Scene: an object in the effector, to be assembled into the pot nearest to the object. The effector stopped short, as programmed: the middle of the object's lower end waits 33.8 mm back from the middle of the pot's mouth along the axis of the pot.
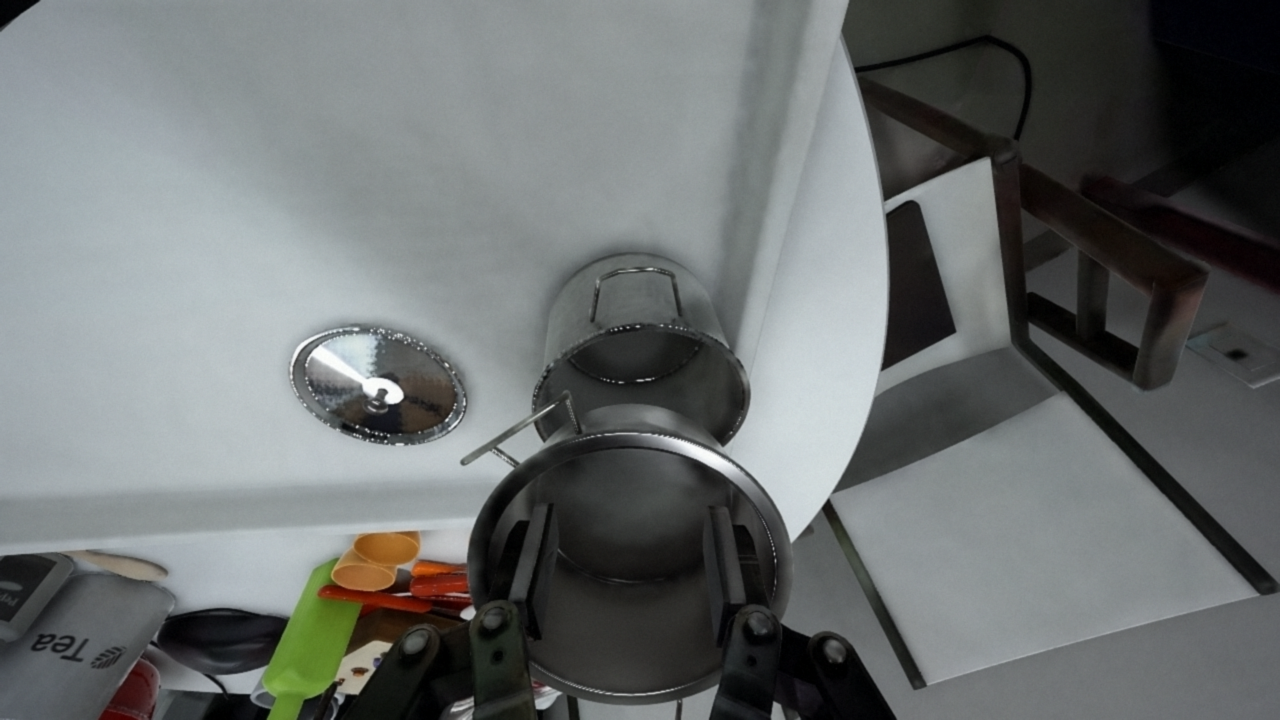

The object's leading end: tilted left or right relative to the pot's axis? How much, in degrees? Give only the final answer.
right, 3 degrees

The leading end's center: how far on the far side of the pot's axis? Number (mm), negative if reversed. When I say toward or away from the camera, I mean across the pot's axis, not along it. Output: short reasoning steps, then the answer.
Leading end at [632, 500], pot at [643, 413]
Gap along the axis ≈ 33.8 mm
Pushed straight in, it lands at [627, 435]
Its miss has a component of 20.0 px farther from the camera
Scale that way ≈ 1.5 px/mm
Offset = 20.0 / 1.5 = 13.3 mm
Answer: 13.3

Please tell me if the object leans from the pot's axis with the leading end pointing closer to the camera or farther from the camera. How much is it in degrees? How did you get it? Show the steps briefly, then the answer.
If it were straight, the object would be seen about 57° from end-on
It's seen about 32° from end-on
Its tail end leans 57 - 32 = 25° closer to the camera, so its leading end points farther from the camera
Answer: farther, 25 degrees

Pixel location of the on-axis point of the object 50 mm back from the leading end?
[629, 594]

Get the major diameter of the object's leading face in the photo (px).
204 px

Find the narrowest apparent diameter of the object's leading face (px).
181 px

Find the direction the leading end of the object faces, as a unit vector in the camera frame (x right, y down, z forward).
[0.00, -0.26, 0.96]

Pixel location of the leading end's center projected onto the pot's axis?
[651, 478]
